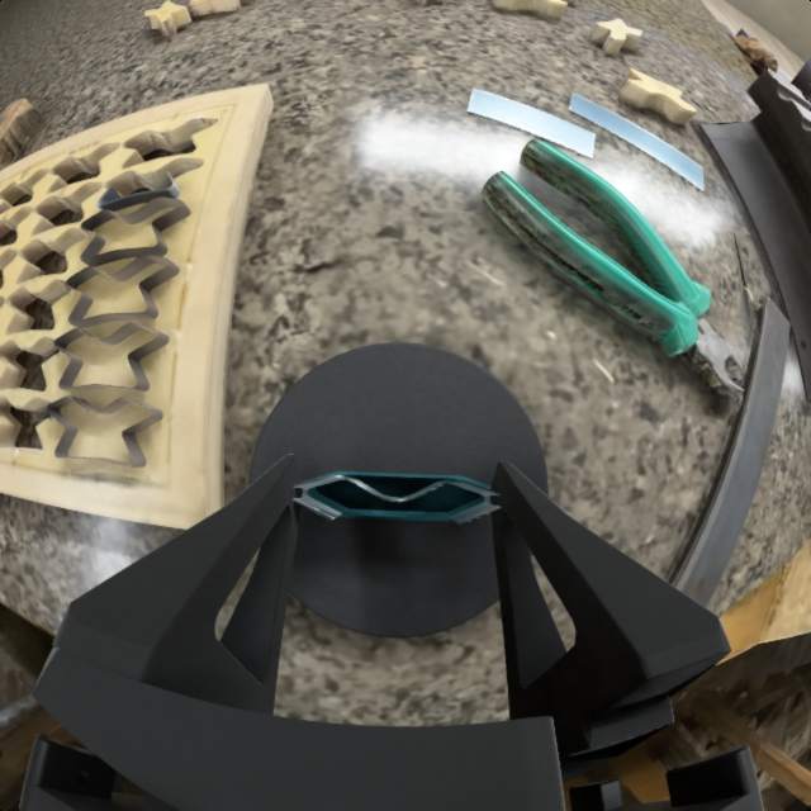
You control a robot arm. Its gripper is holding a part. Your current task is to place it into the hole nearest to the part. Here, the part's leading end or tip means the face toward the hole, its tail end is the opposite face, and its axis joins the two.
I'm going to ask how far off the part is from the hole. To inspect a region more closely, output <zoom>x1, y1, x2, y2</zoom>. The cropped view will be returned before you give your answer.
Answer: <zoom>180, 360, 510, 690</zoom>
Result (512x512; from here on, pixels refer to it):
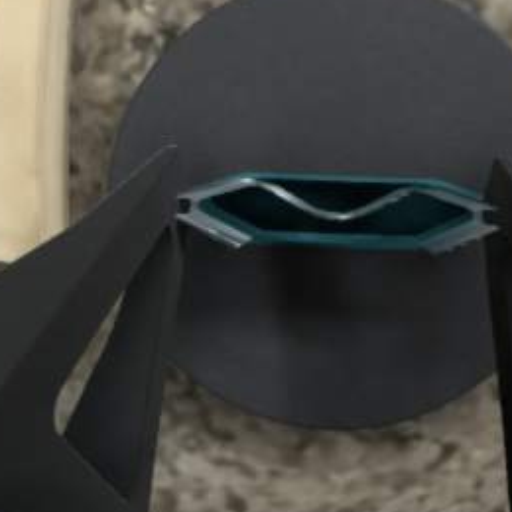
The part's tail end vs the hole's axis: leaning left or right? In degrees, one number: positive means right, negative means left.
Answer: -1
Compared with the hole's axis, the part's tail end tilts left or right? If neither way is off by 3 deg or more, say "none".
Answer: none
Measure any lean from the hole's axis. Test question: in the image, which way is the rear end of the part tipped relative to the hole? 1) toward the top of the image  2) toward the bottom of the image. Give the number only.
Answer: 1
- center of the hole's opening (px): (342, 212)
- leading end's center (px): (335, 215)
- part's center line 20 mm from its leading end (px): (336, 218)
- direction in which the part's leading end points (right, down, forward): [-0.03, 0.21, 0.98]
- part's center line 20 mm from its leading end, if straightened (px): (338, 229)
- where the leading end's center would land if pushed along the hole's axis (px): (335, 213)
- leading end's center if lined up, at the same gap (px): (342, 213)
